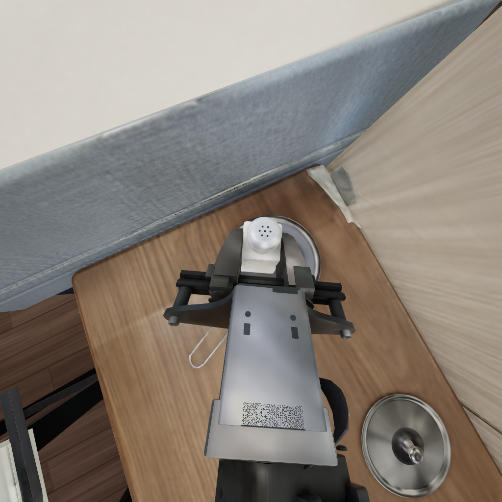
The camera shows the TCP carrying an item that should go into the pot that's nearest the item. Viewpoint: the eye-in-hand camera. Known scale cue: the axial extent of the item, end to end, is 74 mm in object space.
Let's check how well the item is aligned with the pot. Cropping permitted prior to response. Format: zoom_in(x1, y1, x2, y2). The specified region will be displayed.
zoom_in(140, 160, 350, 370)
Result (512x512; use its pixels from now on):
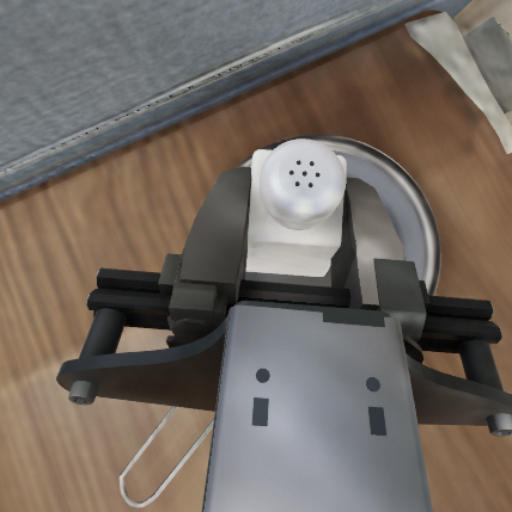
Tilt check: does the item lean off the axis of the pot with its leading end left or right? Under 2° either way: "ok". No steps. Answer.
ok
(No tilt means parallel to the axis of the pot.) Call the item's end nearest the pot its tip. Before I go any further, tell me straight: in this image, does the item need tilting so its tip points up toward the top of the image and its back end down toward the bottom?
Yes
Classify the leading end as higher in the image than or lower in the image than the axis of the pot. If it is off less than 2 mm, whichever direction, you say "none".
higher
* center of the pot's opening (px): (321, 248)
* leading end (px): (286, 233)
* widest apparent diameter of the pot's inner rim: 225 px
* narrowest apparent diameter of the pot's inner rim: 219 px
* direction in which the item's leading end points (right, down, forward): [-0.02, 0.23, 0.97]
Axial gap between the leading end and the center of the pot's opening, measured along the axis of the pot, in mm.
Hard to tell from nearly end-on: about 0 to 19 mm. A look from the side would settle it.
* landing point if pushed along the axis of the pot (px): (285, 234)
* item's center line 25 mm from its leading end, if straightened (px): (288, 224)
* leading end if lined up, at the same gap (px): (322, 247)
